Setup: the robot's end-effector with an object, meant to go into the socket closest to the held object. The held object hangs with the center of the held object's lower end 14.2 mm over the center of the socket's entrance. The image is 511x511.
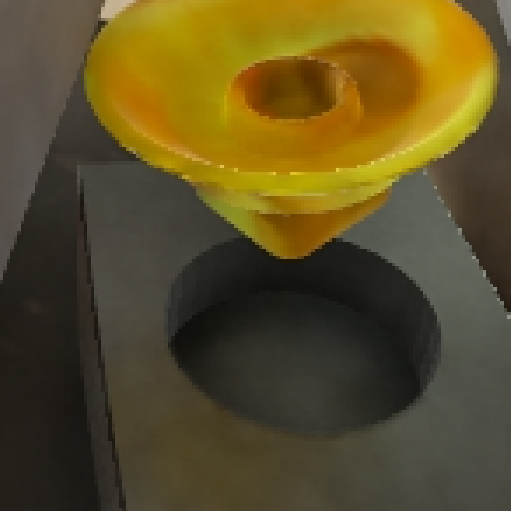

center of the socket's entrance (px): (304, 322)
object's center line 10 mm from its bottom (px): (292, 114)
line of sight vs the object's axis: 49.4°
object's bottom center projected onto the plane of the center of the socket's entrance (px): (276, 295)
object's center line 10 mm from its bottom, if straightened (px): (307, 114)
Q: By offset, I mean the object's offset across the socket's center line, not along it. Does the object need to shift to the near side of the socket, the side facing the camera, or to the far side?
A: near
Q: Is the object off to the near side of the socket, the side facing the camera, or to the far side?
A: far
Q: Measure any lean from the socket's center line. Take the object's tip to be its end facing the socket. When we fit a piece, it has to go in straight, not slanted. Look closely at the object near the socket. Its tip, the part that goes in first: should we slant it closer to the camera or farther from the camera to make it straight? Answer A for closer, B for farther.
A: A
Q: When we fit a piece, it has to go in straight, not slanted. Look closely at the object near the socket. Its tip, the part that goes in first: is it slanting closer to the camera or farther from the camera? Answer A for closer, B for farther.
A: B
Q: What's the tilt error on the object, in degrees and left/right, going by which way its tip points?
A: 7.7° right
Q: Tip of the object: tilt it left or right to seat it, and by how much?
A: Left by 7.7°
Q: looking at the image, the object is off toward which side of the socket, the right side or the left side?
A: the left side
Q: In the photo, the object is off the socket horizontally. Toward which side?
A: The left side
